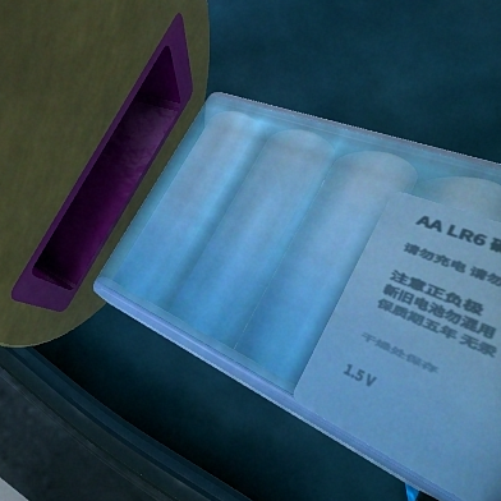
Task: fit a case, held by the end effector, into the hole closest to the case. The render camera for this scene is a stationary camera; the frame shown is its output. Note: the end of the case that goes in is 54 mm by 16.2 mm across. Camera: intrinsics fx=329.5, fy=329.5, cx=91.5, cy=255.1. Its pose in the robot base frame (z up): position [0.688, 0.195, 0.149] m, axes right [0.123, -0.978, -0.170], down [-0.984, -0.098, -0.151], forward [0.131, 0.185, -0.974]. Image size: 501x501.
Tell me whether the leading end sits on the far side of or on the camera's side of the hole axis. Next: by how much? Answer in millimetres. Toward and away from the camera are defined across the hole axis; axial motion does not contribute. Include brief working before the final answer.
Leading end at [155, 198], hole at [115, 178]
Gap along the axis ≈ 9.9 mm
Pushed straight in, it lands at [121, 185]
Its miss has a component of 8.3 px away from the camera
Scale that way ≈ 1.94 px/mm
Offset = 8.3 / 1.94 = 4.3 mm
Answer: far side, 4.3 mm
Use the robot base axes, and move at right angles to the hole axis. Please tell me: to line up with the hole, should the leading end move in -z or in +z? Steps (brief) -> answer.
Move down in the image ≈ -0.9 mm, along [-0.90, 0.31, -0.30]
Move away from the camera ≈ -4.3 mm, along [0.19, -0.35, -0.92]
z: -0.9 × -0.3 + -4.3 × -0.92 = 4.2 mm
Answer: +z
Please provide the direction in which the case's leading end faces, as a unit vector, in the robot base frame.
[0.39, 0.90, -0.19]
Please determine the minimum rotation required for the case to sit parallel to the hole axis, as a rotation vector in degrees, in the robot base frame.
[-3, 1, -1]
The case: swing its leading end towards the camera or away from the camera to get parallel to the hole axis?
away
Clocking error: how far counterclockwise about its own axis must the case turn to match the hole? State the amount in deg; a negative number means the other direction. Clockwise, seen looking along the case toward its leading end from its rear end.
5
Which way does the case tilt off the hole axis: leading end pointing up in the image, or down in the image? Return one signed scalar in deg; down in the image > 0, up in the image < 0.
-1
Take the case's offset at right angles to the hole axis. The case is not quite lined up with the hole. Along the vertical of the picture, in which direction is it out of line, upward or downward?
Downward
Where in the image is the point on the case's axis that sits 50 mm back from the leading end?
[401, 301]
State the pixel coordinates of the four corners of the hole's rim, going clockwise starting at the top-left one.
[168, 40], [181, 105], [72, 291], [28, 274]
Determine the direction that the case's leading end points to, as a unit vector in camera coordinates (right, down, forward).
[-0.80, -0.44, 0.41]
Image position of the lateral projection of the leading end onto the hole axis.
[150, 192]
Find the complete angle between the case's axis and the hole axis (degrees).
4°
